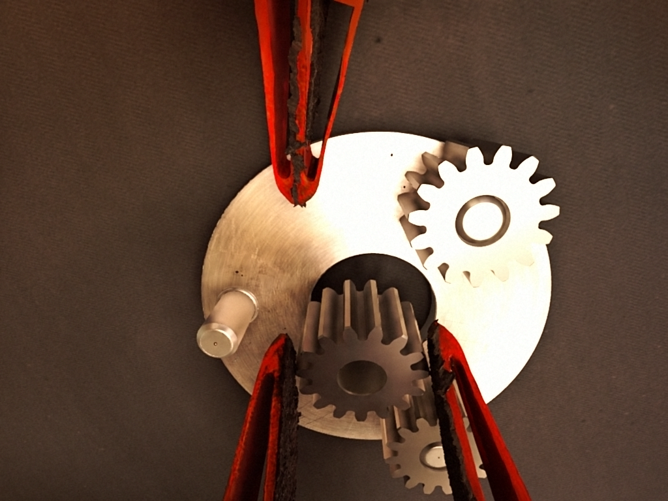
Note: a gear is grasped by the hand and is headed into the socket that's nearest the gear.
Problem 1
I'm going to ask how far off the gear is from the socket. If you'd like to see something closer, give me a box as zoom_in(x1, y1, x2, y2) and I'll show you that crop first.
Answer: zoom_in(210, 180, 500, 470)
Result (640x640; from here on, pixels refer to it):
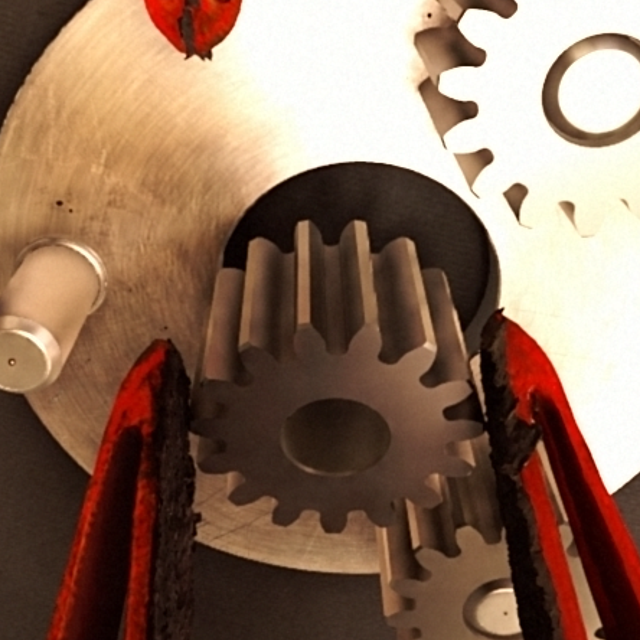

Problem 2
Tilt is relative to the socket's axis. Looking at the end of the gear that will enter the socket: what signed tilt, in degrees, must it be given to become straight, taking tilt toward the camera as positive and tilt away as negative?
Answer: -7°
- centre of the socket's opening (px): [357, 292]
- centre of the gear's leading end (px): [329, 321]
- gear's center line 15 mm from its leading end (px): [332, 386]
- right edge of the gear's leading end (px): [455, 314]
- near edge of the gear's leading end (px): [320, 217]
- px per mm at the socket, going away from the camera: 4.8
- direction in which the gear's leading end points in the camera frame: [0.03, -0.48, 0.88]
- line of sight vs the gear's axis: 40°
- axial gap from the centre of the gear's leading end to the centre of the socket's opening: 9 mm
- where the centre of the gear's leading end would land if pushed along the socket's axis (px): [328, 294]
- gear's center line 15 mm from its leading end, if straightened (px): [332, 376]
